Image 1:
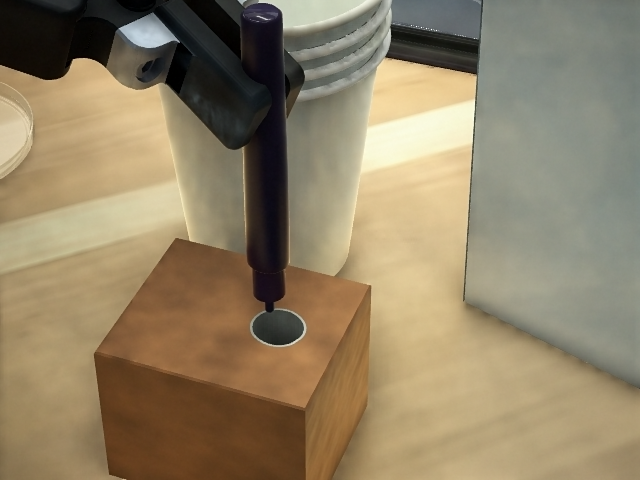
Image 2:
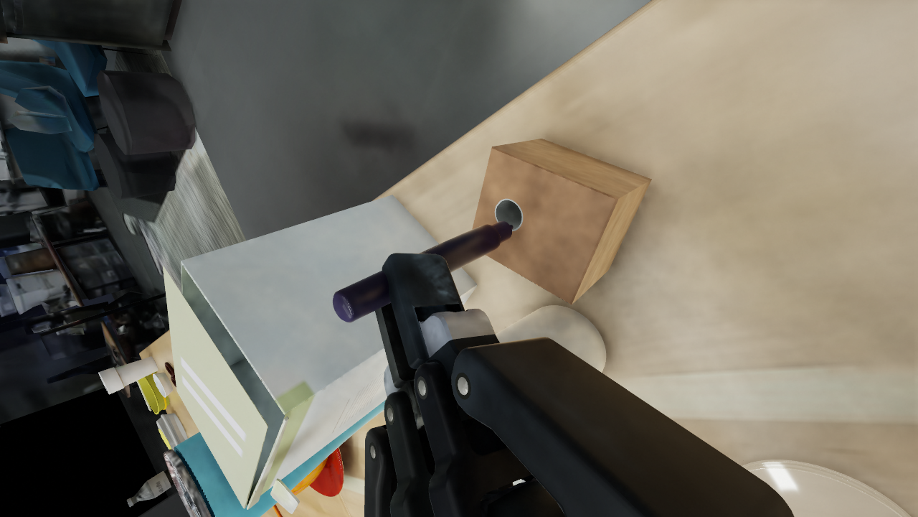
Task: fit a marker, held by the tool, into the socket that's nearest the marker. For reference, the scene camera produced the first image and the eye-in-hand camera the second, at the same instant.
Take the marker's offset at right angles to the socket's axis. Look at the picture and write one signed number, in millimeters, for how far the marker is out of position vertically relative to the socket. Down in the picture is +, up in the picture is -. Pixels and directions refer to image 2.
+5.7 mm
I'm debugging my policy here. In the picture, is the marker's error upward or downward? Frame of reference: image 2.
Downward
